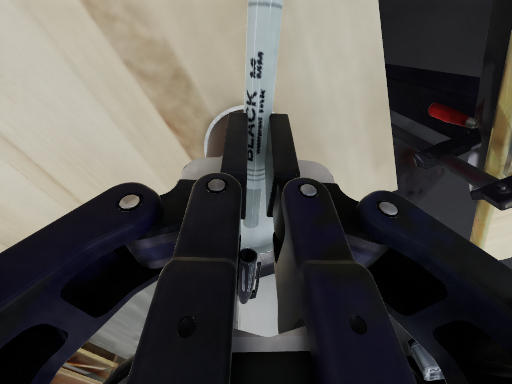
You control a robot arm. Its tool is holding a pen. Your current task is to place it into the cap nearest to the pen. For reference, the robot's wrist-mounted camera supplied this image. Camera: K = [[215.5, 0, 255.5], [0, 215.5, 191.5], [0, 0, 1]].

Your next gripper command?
It's lined up and straight, so push it straight in.

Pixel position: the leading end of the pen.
[250, 222]

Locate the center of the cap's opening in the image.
[247, 255]

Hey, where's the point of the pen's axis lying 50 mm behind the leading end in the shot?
[256, 136]

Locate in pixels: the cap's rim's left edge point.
[239, 254]

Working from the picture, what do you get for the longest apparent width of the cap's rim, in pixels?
16 px

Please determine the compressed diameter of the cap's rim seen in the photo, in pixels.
13 px

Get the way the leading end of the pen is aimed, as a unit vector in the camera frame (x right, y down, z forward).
[-0.06, 0.82, 0.57]

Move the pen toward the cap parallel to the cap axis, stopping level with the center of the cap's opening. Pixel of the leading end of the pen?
[247, 255]

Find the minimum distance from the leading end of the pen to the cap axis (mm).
0.1 mm

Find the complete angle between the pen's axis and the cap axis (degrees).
2 deg
